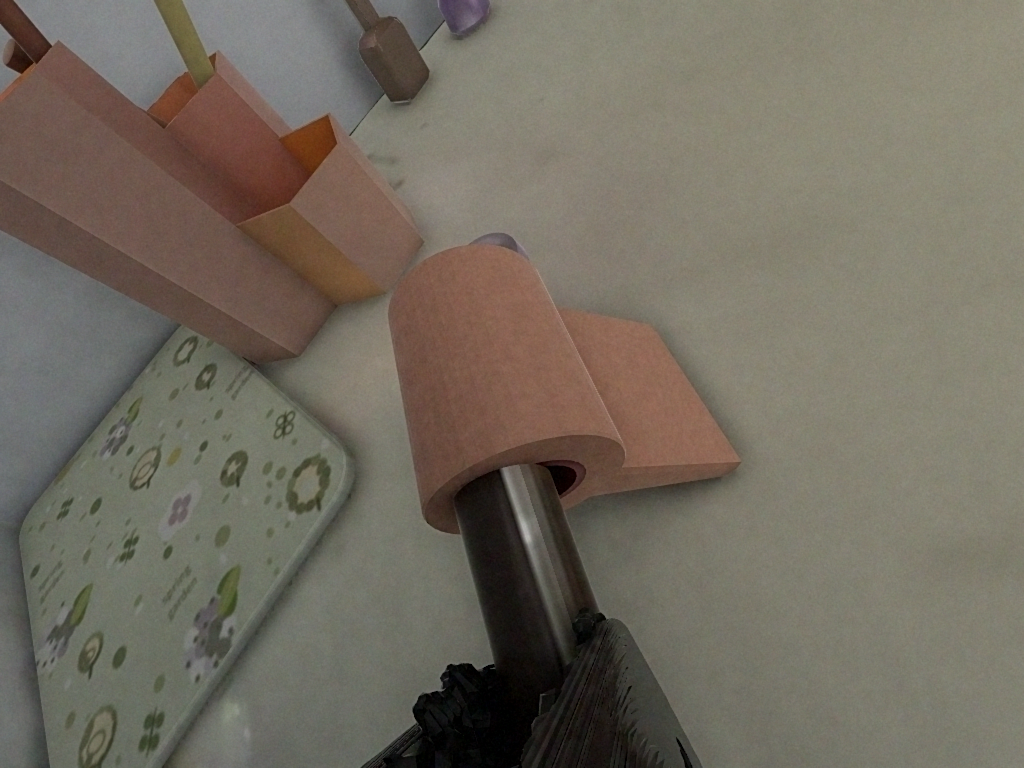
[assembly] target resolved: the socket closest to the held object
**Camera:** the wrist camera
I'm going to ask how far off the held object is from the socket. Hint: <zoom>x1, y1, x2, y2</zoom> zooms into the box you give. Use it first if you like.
<zoom>310, 320, 650, 660</zoom>
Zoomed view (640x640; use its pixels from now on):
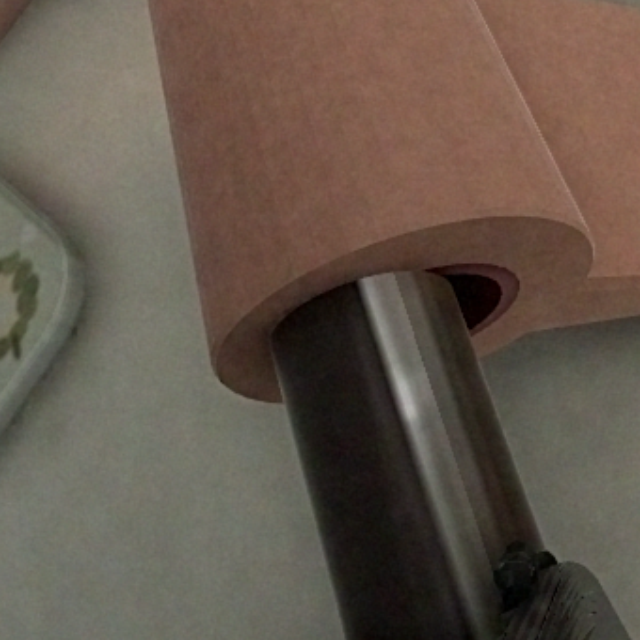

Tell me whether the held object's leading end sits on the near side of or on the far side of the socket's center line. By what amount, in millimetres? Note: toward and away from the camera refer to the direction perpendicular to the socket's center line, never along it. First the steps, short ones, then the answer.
Leading end at (363, 320), socket at (410, 322)
Gap along the axis ≈ 0.3 mm
Pushed straight in, it lands at (362, 317)
Its miss has a component of 19.9 px to the near side
Scale that way ≈ 3.93 px/mm
Offset = 19.9 / 3.93 = 5.1 mm
=> near side, 5.1 mm

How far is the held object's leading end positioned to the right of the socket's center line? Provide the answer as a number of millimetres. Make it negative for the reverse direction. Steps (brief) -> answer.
Leading end at (363, 320), socket at (410, 322)
Gap along the axis ≈ 0.3 mm
Pushed straight in, it lands at (362, 317)
Its miss has a component of 44.9 px left
Scale that way ≈ 10.58 px/mm
Offset = 44.9 / 10.58 = 4.2 mm
=> -4.2
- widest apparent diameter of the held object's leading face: 192 px
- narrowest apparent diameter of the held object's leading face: 74 px
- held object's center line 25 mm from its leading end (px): (456, 624)
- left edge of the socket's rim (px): (318, 353)
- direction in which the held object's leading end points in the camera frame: [-0.29, -0.77, 0.57]
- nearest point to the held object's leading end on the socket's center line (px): (411, 325)
